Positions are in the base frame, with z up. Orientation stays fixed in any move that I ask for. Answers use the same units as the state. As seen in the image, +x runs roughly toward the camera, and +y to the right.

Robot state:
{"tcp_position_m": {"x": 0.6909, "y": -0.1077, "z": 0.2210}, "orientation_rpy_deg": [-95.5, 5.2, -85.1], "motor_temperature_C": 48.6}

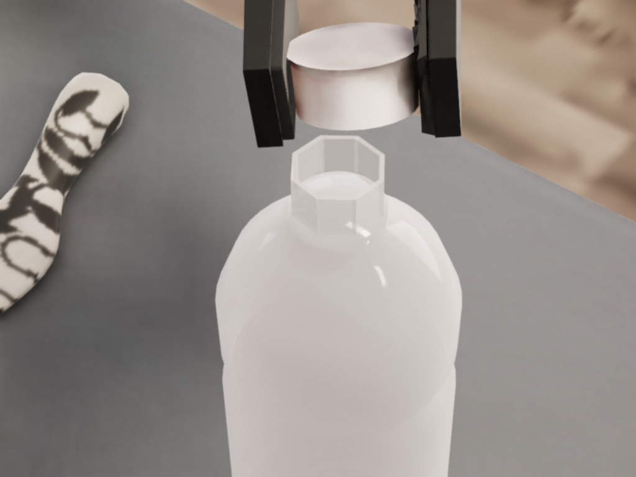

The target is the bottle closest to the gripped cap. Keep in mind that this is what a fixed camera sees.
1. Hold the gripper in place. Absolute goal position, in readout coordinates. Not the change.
{"x": 0.6909, "y": -0.1077, "z": 0.2210}
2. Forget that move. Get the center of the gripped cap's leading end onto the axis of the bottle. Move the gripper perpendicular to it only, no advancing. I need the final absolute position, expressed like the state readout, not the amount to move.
{"x": 0.6916, "y": -0.1128, "z": 0.2210}
